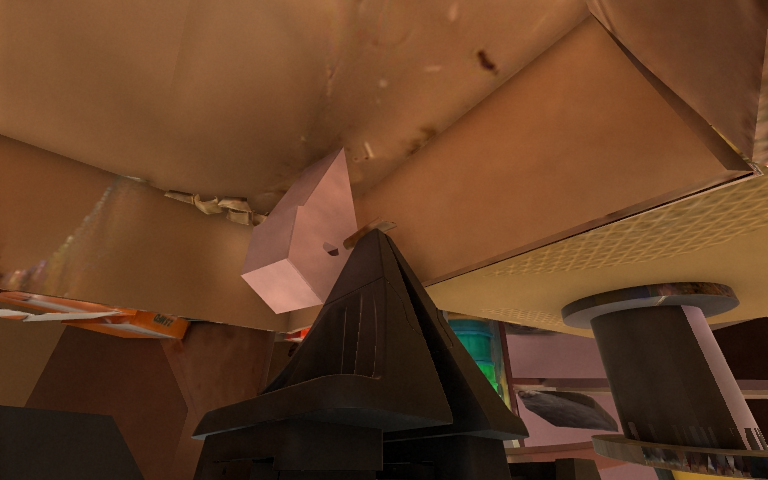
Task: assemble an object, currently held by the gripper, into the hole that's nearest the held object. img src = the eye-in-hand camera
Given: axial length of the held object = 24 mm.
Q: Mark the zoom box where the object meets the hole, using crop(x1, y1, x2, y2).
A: crop(300, 190, 420, 310)
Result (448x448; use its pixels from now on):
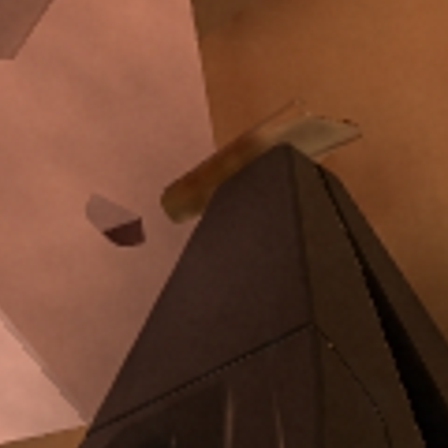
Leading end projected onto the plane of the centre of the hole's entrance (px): (157, 211)

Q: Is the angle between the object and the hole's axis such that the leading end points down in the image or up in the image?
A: Down

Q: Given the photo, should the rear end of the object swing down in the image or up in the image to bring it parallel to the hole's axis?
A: Down
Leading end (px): (166, 208)
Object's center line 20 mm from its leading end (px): (321, 130)

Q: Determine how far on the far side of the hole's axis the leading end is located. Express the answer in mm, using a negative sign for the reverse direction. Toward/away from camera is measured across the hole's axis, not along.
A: 7.1

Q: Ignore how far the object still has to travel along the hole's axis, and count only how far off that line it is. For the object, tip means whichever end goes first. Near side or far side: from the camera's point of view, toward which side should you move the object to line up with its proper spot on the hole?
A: Near side

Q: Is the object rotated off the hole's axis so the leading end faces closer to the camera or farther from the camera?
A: Closer
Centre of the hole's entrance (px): (115, 223)
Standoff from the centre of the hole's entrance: 1.5 mm
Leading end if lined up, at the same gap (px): (124, 220)
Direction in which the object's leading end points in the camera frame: [-0.87, 0.43, 0.23]
